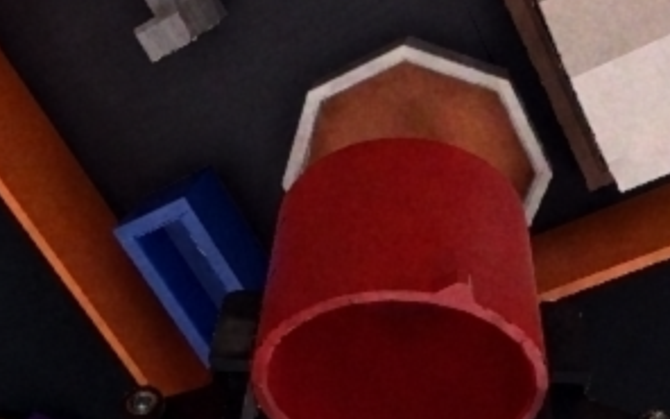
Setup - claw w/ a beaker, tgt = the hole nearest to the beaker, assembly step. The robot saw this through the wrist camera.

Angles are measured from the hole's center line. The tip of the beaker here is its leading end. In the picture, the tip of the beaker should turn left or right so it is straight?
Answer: right

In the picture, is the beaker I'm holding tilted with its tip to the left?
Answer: Yes

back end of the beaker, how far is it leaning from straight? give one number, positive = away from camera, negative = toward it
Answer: +17°
